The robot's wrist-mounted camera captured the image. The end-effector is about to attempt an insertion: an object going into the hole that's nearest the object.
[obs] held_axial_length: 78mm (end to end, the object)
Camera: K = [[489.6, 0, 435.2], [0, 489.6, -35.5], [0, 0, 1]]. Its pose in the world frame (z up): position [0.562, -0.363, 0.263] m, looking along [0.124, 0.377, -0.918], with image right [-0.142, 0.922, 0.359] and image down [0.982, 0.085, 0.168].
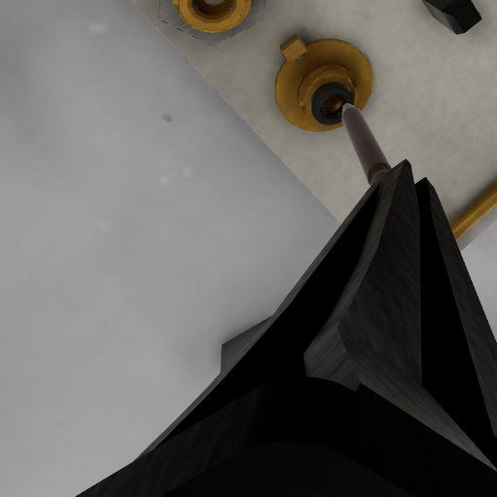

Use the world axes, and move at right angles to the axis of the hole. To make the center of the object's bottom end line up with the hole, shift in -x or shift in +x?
+x
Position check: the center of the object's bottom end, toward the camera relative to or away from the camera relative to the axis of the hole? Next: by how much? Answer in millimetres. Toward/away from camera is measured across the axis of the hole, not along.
Toward, 1.9 mm
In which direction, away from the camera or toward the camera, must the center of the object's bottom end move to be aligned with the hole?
Away
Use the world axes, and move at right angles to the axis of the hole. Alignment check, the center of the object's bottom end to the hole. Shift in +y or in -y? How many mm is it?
-y, 3.5 mm
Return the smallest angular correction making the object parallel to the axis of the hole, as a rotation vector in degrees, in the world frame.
[-2, 5, 0]
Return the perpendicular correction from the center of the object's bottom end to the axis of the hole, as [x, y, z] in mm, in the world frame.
[3.9, -3.5, 0.0]
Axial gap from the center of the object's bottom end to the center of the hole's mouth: 9.2 mm
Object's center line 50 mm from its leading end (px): (374, 163)
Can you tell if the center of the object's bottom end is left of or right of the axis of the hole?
Right
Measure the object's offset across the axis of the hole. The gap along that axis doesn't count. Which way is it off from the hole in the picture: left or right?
Right
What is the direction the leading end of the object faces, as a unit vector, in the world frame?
[0.09, 0.04, -1.00]
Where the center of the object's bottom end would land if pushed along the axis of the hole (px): (342, 97)
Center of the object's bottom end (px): (347, 107)
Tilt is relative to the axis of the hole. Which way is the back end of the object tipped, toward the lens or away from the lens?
Toward the lens
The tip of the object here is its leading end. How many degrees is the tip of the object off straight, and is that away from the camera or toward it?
5.5°, away from the camera
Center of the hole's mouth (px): (333, 106)
